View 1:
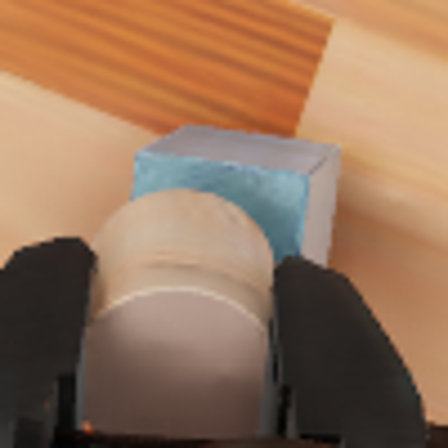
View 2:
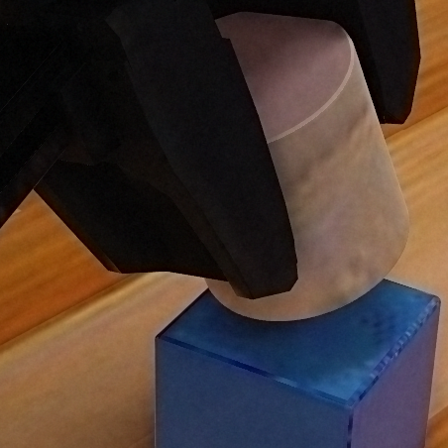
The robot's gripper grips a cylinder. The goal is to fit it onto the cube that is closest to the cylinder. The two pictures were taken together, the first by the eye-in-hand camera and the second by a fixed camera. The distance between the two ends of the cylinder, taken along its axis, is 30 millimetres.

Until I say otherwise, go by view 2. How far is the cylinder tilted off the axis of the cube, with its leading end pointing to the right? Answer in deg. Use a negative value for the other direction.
17
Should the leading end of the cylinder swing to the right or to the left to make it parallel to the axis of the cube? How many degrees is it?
left, 17°
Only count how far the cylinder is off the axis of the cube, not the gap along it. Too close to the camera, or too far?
Too far.
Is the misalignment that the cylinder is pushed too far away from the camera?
Yes
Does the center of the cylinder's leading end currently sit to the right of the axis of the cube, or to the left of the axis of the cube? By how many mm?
right, 0.3 mm
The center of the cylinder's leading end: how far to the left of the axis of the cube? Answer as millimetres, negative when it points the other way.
-0.3
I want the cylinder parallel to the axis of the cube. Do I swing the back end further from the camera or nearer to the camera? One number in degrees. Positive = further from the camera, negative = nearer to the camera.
10
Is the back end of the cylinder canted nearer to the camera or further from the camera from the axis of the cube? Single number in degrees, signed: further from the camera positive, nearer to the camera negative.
-10
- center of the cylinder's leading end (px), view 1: (180, 272)
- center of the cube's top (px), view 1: (211, 253)
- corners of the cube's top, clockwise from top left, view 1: (133, 148), (310, 175), (288, 358), (118, 325)
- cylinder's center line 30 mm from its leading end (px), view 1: (175, 379)
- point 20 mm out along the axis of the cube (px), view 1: (174, 288)
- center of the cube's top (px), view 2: (302, 315)
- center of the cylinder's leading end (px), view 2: (307, 245)
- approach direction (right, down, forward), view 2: [-0.11, 0.84, 0.53]
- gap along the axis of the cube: 10.3 mm
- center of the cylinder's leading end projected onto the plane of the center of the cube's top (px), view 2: (305, 306)
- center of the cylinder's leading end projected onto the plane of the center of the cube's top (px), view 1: (199, 255)
